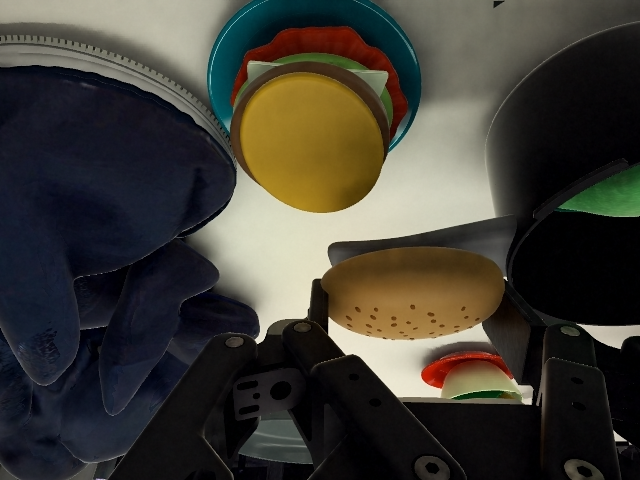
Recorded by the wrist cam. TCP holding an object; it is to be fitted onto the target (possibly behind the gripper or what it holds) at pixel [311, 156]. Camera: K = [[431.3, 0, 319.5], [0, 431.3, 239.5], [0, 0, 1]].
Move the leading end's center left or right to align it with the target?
Left
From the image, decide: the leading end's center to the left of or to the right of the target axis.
Right
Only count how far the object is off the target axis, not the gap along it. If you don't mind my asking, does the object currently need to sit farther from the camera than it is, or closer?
closer
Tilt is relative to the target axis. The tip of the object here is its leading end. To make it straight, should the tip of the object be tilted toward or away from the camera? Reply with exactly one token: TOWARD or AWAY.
AWAY
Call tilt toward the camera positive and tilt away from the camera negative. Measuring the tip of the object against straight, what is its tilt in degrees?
+13°
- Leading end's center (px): [407, 280]
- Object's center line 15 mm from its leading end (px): [410, 318]
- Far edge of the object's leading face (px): [400, 305]
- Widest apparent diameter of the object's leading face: 180 px
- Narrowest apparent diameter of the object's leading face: 60 px
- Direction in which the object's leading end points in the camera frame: [0.01, -0.90, 0.43]
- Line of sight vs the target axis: 41 degrees
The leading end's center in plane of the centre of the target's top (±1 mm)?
No
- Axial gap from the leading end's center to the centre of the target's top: 47.8 mm
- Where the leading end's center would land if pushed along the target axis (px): [398, 191]
